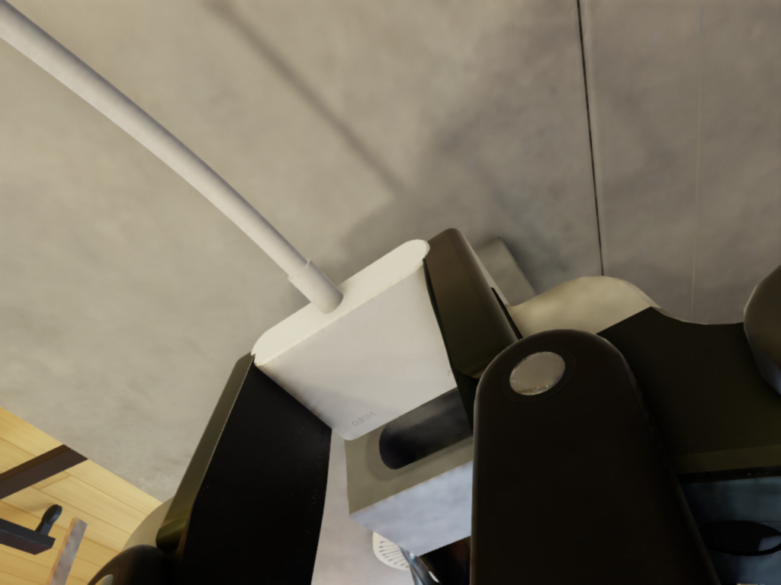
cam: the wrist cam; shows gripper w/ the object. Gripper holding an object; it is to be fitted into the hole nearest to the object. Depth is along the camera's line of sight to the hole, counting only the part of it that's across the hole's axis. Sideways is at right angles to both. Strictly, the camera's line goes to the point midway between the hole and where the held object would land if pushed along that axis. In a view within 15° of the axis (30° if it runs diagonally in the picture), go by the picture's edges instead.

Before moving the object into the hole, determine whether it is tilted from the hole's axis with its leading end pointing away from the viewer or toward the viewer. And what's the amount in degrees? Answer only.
4° toward

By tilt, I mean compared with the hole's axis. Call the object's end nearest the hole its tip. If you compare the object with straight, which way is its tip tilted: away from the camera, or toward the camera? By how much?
Toward the camera, 4 degrees

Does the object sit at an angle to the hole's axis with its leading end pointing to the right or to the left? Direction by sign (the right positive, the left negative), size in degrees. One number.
1

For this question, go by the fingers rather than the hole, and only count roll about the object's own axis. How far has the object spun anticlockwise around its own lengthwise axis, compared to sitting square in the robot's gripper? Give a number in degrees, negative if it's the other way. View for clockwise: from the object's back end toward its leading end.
-1

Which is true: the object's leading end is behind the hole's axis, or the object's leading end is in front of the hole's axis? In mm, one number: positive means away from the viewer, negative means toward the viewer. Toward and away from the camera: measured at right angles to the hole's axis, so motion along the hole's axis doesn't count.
-9

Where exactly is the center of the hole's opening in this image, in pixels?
[449, 418]

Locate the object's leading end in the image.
[417, 390]

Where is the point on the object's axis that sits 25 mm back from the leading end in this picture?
[340, 314]

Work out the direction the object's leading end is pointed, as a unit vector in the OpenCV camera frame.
[0.56, 0.63, 0.53]

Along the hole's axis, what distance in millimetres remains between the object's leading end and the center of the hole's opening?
26 mm

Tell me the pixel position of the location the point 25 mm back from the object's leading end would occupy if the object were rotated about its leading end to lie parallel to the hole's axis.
[345, 316]

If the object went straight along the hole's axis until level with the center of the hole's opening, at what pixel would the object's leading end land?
[470, 445]
